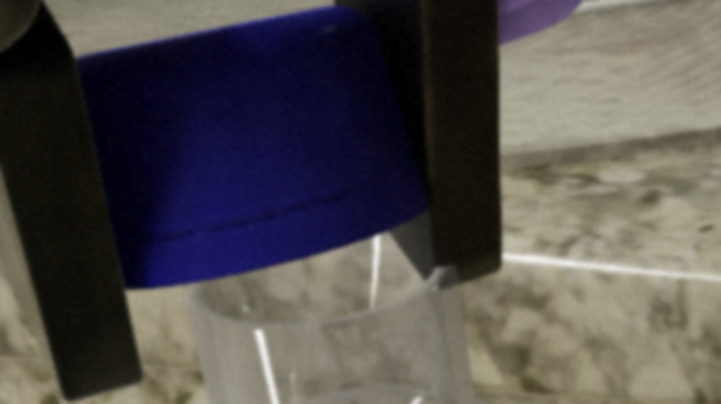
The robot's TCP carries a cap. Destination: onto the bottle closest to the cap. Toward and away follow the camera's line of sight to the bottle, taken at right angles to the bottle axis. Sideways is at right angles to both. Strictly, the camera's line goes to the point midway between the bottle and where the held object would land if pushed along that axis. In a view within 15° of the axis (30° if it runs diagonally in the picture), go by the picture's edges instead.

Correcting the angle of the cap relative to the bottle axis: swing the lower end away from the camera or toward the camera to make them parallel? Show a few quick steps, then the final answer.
If it were straight, the cap would be seen about 70° from end-on
It's seen about 82° from end-on
Its top leans 82 - 70 = 12° away from the camera, so its lower end points toward the camera
So: away
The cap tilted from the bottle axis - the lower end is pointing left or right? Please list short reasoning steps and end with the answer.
Lower end at (271, 243)
10 mm back along its center line: (240, 138)
If it were straight, that would be at (250, 141)
The difference has a component of 10.2 px left
At about 11.56 px/mm, that's 10.2 / 11.56 = 0.9 mm
Its top leans asin(0.9 / 10) = 5° that way, so its lower end points right
So: right
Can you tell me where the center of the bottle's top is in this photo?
(322, 274)
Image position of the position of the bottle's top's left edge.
(183, 297)
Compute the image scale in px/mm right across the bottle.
10.8
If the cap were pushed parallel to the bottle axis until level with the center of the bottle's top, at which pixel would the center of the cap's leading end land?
(280, 288)
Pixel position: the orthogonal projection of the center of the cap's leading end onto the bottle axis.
(314, 230)
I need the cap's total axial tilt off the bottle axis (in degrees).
14
